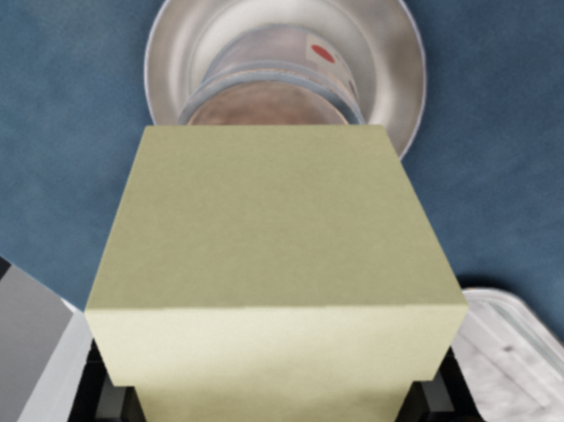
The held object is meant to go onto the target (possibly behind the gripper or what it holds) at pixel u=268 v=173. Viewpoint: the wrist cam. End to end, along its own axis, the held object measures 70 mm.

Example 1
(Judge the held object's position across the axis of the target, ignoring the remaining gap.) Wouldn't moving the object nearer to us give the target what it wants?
No

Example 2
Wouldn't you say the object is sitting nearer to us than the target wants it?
Yes

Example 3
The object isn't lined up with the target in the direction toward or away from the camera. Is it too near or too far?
Too near

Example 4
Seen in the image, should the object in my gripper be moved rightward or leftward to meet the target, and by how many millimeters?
Leftward, 0.7 mm

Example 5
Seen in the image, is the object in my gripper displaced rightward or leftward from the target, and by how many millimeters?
Rightward, 0.7 mm

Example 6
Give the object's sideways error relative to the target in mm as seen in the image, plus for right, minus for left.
+0.7 mm

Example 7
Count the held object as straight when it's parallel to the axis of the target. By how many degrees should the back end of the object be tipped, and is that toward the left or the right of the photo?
7°, toward the left.

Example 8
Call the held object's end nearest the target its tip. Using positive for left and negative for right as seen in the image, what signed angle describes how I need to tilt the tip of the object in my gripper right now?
-7°
